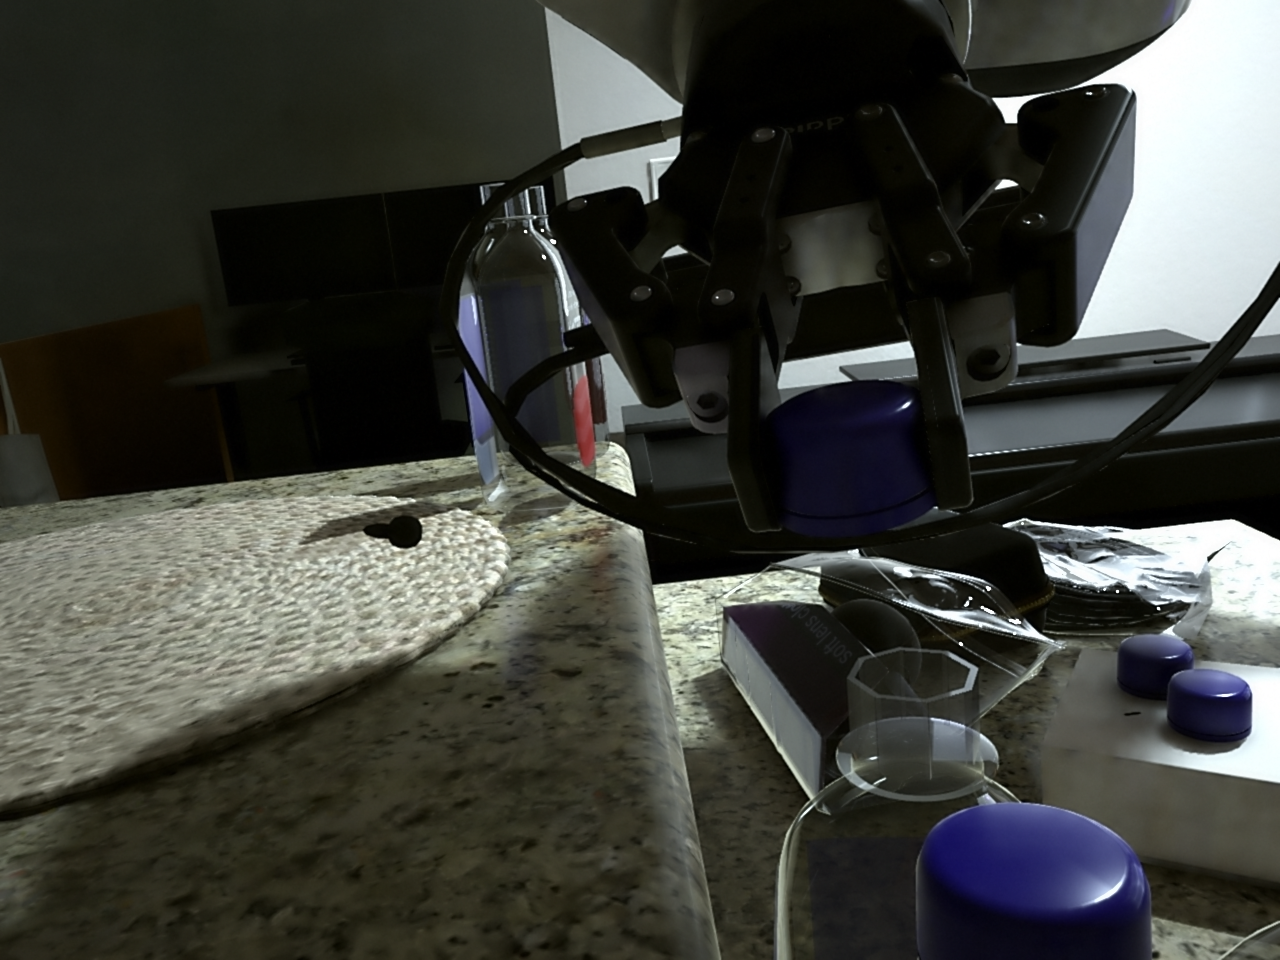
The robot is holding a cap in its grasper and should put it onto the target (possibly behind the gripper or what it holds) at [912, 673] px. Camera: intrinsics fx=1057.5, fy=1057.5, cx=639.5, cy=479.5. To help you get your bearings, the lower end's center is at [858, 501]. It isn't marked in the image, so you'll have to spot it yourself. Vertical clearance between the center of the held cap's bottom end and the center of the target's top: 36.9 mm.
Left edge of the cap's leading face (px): [777, 512]
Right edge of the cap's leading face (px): [942, 489]
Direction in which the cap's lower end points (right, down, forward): [0.23, 0.92, 0.33]
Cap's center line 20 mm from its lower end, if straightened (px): [852, 396]
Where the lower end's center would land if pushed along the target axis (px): [867, 681]
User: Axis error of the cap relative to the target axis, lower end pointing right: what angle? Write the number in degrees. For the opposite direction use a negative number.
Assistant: 6.1
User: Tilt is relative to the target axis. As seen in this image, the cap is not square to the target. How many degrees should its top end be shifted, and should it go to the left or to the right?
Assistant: 6.1 degrees, to the right
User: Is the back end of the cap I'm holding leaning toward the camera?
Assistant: Yes.
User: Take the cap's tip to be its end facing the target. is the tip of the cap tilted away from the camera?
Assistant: yes
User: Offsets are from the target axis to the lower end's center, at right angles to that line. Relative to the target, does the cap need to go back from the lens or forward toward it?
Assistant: Back from the lens, 4 mm.
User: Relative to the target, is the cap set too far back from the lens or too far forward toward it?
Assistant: Too far forward toward the lens, 4 mm.
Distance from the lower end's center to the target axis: 9 mm
